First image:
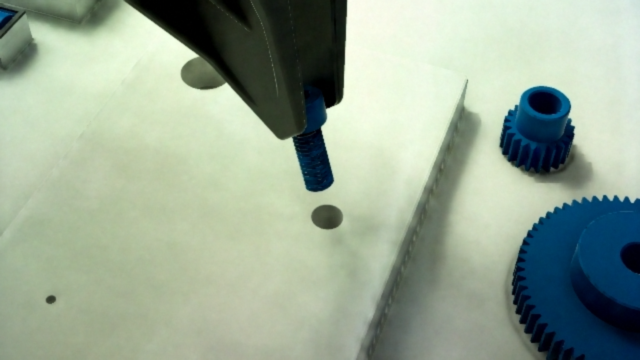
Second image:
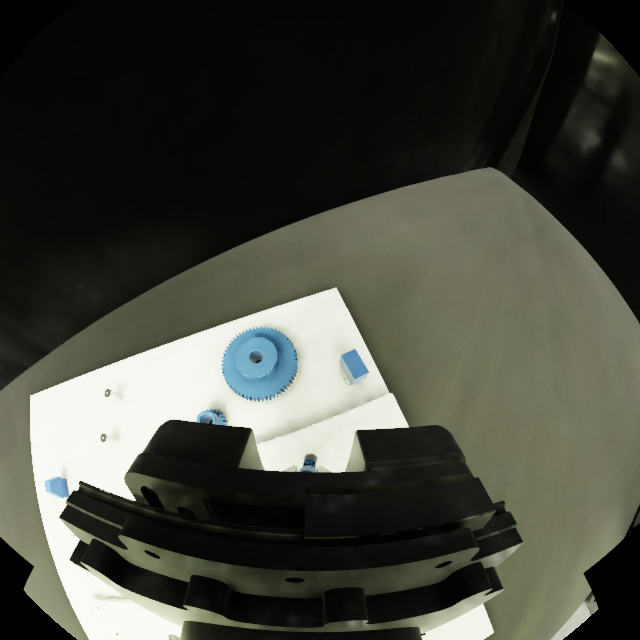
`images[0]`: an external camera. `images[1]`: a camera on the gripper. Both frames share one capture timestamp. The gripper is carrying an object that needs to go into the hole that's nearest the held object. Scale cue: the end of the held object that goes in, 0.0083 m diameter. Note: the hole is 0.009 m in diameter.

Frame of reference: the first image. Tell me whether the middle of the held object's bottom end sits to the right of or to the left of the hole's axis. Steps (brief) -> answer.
Leading end at (319, 183), hole at (327, 216)
Gap along the axis ≈ 10.9 mm
Pushed straight in, it lands at (319, 209)
Its miss has a component of 8.2 px to the left
Scale that way ≈ 3.49 px/mm
Offset = 8.2 / 3.49 = 2.3 mm
Answer: left

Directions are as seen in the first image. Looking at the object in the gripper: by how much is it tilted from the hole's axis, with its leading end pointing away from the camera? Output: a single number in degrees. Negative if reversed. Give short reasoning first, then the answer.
Leading end at (319, 183)
10 mm back along its center line: (312, 154)
If it were straight, that would be at (320, 159)
The difference has a component of 6.3 px further from the camera
At about 2.68 px/mm, that's 6.3 / 2.68 = 2.4 mm
Its tail end leans asin(2.4 / 10) = 14° that way, so its leading end points nearer to the camera
Answer: -14

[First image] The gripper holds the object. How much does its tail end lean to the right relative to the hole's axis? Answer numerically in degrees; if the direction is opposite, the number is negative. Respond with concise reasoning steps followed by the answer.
Leading end at (319, 183)
10 mm back along its center line: (312, 154)
If it were straight, that would be at (320, 159)
The difference has a component of 8.1 px to the left
At about 3.69 px/mm, that's 8.1 / 3.69 = 2.2 mm
Its tail end leans asin(2.2 / 10) = 13° that way, so its leading end points to the right
Answer: -13

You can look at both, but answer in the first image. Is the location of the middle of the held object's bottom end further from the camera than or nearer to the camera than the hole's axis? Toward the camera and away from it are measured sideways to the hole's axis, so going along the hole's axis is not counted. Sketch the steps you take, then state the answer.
Leading end at (319, 183), hole at (327, 216)
Gap along the axis ≈ 10.9 mm
Pushed straight in, it lands at (319, 209)
Its miss has a component of 7.3 px further from the camera
Scale that way ≈ 2.68 px/mm
Offset = 7.3 / 2.68 = 2.7 mm
Answer: further
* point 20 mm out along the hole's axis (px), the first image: (328, 169)
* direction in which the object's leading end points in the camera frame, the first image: [0.20, 0.81, 0.55]
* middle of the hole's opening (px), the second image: (310, 459)
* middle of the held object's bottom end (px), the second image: (309, 464)
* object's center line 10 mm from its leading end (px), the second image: (308, 469)
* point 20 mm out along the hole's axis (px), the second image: (310, 459)
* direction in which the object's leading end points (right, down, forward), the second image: [0.01, 0.18, 0.98]
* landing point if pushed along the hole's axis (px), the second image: (309, 464)

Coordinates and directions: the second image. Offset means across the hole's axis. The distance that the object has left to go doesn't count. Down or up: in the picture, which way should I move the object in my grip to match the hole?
up

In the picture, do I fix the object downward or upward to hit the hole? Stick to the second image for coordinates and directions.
Fix it upward in the picture.
